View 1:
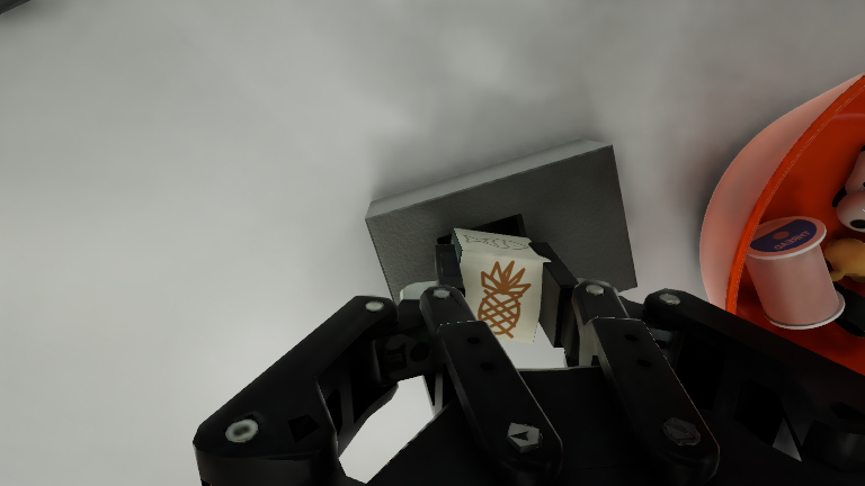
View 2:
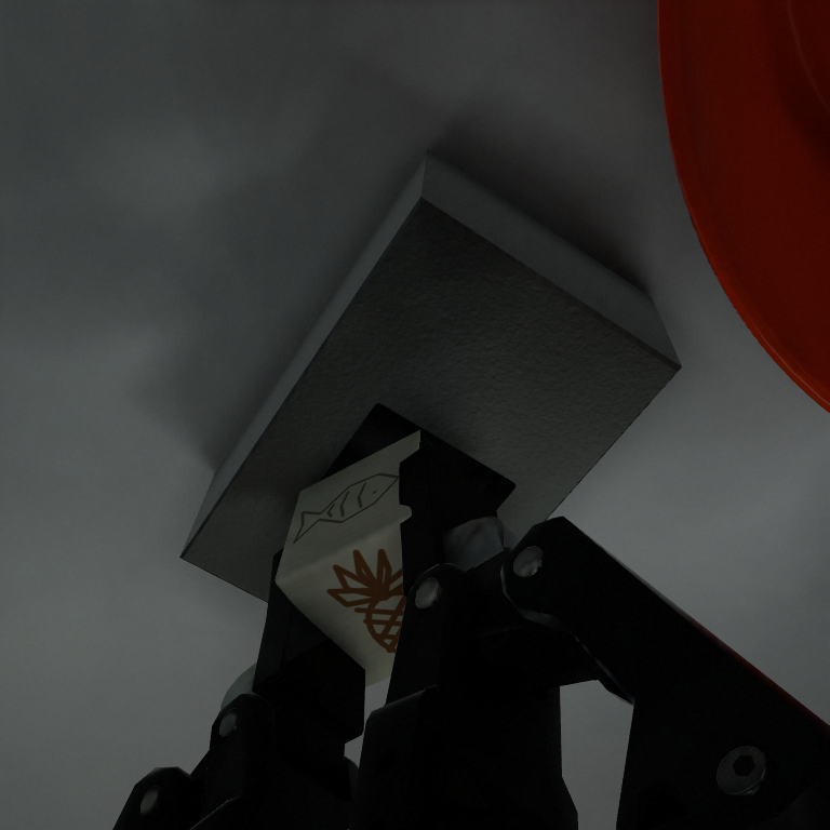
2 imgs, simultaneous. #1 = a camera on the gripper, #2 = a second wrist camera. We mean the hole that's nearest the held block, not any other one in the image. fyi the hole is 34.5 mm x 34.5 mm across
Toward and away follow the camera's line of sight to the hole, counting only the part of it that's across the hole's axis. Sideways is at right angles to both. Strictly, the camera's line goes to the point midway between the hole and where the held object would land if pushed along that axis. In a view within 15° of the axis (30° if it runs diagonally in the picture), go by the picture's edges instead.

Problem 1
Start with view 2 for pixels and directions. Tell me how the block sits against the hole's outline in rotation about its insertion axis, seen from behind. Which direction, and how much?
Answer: Clockwise, 25 degrees

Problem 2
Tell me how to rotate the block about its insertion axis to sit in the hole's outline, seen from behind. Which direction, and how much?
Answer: Counterclockwise, 25 degrees

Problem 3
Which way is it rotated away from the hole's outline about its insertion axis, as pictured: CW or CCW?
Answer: CW

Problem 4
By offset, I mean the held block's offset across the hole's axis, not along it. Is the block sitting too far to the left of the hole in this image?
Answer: Yes

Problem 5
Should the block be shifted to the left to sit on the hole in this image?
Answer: No

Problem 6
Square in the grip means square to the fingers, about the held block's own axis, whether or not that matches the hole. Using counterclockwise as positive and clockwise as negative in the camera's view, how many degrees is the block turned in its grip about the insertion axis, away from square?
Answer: -8°

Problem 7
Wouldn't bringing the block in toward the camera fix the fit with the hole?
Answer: Yes

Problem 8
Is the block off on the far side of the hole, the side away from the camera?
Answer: Yes

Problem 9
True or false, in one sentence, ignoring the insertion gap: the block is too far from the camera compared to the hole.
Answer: True, it is too far from the camera.
